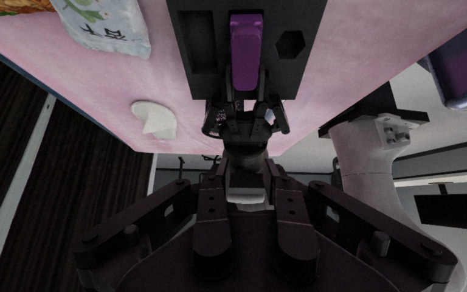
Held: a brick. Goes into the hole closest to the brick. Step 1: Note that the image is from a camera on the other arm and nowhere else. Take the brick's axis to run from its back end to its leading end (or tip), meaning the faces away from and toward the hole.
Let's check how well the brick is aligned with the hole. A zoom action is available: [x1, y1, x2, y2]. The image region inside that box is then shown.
[200, 0, 310, 110]
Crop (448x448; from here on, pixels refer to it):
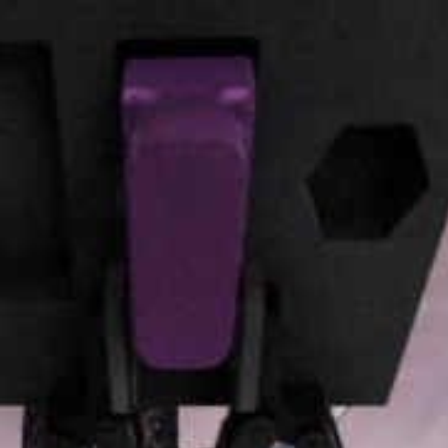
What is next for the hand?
It's lined up and straight, so guide it straight in.
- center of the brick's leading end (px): [185, 195]
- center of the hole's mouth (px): [182, 188]
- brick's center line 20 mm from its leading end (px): [185, 233]
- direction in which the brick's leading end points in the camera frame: [0.04, -0.81, 0.59]
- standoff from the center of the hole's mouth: 2 mm
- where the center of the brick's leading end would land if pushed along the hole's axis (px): [185, 192]
